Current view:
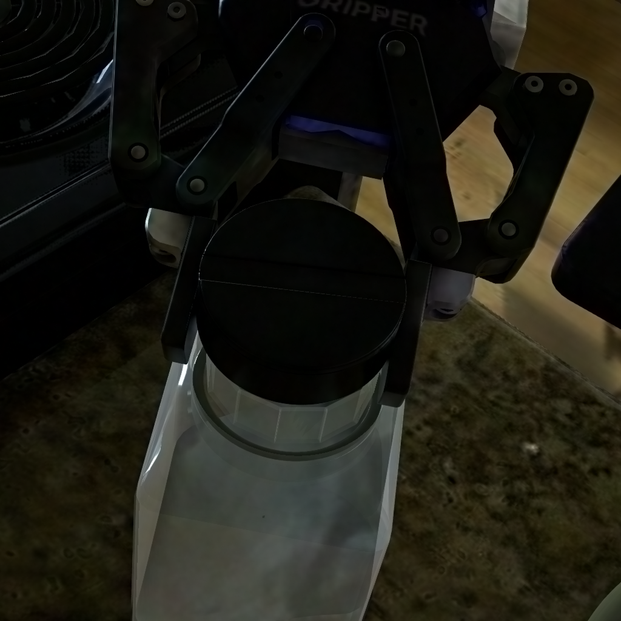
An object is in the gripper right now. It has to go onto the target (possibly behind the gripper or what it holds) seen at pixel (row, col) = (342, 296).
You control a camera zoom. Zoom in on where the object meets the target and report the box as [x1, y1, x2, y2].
[150, 220, 470, 540]
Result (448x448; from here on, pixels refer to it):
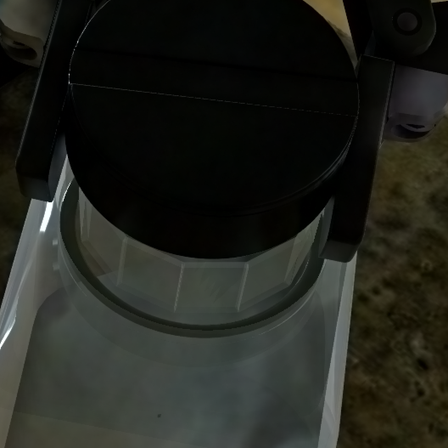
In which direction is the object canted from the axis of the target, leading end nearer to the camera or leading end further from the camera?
further
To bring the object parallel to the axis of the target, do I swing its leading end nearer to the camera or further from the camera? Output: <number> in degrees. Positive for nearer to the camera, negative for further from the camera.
8
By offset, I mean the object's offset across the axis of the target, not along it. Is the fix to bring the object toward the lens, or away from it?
Toward the lens, 4 mm.
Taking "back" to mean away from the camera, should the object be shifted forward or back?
forward
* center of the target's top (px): [204, 171]
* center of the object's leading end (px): [204, 137]
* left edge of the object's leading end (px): [67, 111]
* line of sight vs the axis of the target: 41 degrees
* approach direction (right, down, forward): [-0.13, 0.66, 0.74]
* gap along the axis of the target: 5 mm
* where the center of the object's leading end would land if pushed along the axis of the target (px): [201, 155]
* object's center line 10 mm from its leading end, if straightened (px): [211, 103]
